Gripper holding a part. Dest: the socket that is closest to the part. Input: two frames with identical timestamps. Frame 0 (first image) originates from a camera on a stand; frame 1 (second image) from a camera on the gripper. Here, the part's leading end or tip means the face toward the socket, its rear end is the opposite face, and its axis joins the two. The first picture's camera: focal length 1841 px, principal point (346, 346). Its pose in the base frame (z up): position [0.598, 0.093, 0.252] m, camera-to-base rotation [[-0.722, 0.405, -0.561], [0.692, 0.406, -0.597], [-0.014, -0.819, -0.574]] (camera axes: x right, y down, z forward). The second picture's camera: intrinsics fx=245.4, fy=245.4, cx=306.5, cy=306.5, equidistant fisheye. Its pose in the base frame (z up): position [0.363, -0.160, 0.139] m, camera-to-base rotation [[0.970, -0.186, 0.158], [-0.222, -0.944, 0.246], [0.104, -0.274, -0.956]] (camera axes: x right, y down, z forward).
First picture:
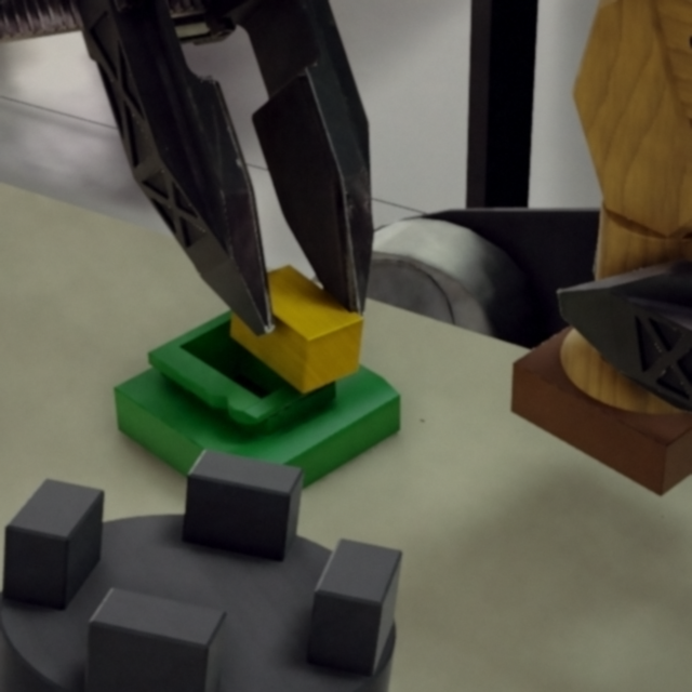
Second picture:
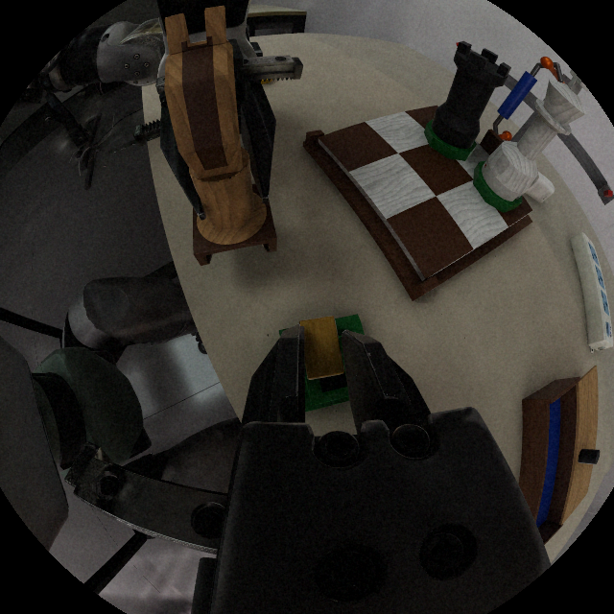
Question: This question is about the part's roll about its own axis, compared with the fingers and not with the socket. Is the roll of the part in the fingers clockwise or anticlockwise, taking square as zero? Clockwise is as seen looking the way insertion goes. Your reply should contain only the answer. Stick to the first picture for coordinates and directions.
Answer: Anticlockwise
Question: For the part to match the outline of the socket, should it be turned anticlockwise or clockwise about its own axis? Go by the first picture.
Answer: Anticlockwise
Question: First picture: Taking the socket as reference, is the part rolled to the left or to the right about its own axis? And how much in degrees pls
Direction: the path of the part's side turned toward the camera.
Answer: Left, 4 degrees
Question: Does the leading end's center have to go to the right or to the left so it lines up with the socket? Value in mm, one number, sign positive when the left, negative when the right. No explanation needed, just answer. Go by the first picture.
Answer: 9.6
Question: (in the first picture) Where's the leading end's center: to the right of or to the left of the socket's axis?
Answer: Right
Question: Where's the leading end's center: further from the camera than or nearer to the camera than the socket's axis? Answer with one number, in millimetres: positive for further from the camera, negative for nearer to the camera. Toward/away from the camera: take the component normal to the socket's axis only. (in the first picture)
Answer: -2.7
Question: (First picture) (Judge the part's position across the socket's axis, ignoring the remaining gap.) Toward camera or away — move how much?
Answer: 2.7 mm away from the camera.
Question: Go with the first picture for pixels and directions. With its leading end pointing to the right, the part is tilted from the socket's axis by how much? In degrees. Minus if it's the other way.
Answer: -6
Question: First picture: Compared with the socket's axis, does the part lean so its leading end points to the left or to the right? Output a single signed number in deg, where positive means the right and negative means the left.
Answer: -6
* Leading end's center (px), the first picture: (293, 354)
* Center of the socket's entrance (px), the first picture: (249, 355)
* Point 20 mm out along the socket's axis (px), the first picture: (245, 278)
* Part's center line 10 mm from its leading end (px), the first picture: (297, 316)
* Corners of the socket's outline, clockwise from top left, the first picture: (177, 346), (238, 314), (322, 365), (261, 399)
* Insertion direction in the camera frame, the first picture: [0.01, 0.82, 0.57]
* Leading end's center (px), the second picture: (319, 351)
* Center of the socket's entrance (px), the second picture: (333, 365)
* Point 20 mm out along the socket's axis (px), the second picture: (344, 363)
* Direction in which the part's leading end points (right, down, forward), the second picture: [-0.01, 0.32, 0.95]
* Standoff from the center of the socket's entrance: 1.7 mm
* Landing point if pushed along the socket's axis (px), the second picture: (319, 351)
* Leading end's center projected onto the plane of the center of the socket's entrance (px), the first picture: (293, 360)
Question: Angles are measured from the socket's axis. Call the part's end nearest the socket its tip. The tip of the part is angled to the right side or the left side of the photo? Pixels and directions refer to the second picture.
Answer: It is angled to the right side.
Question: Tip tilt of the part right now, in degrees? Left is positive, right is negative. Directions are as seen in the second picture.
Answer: -5°
